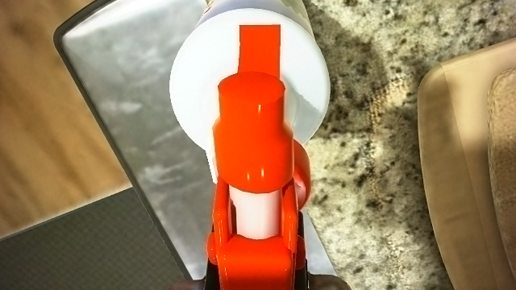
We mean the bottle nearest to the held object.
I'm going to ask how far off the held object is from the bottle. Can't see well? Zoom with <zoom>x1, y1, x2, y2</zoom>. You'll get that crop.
<zoom>110, 0, 400, 290</zoom>
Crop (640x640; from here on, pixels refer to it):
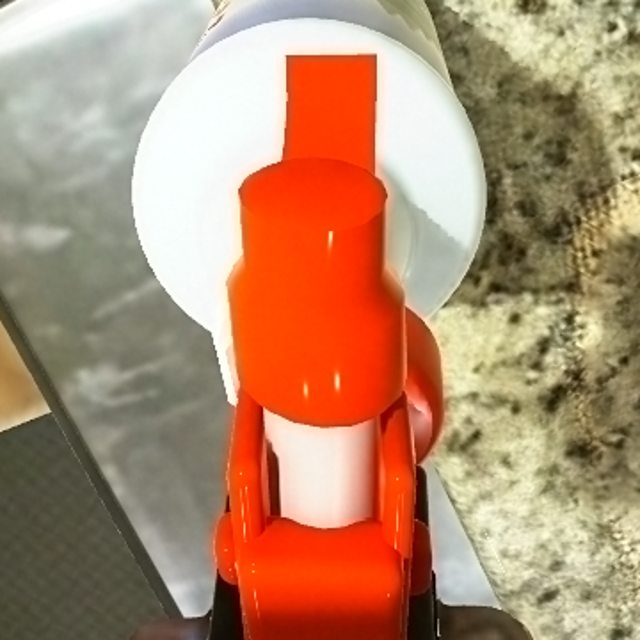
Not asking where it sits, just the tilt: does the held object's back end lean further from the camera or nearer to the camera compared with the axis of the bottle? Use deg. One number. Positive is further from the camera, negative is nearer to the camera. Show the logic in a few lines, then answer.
Leading end at (344, 367)
50 mm back along its center line: (335, 593)
If it were straight, that would be at (342, 536)
The difference has a component of 62.0 px further from the camera
At about 6.08 px/mm, that's 62.0 / 6.08 = 10.2 mm
Its back end leans asin(10.2 / 50) = 12° that way, so its leading end points nearer to the camera
Answer: 12
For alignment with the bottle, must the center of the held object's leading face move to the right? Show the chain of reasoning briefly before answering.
Leading end at (344, 367), bottle at (293, 364)
Gap along the axis ≈ 6.7 mm
Pushed straight on, it lands at (344, 350)
Its miss has a component of 49.9 px to the right
Scale that way ≈ 5.69 px/mm
Offset = 49.9 / 5.69 = 8.8 mm
Answer: no
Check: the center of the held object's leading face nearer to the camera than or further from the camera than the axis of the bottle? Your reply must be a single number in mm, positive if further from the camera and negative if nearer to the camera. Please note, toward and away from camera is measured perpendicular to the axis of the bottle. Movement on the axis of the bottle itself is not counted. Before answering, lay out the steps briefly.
Leading end at (344, 367), bottle at (293, 364)
Gap along the axis ≈ 6.7 mm
Pushed straight on, it lands at (344, 350)
Its miss has a component of 17.2 px nearer to the camera
Scale that way ≈ 5.1 px/mm
Offset = 17.2 / 5.1 = 3.4 mm
Answer: -3.4
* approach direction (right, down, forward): [0.02, -0.42, 0.91]
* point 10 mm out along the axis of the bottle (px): (291, 391)
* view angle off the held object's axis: 39°
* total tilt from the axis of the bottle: 12°
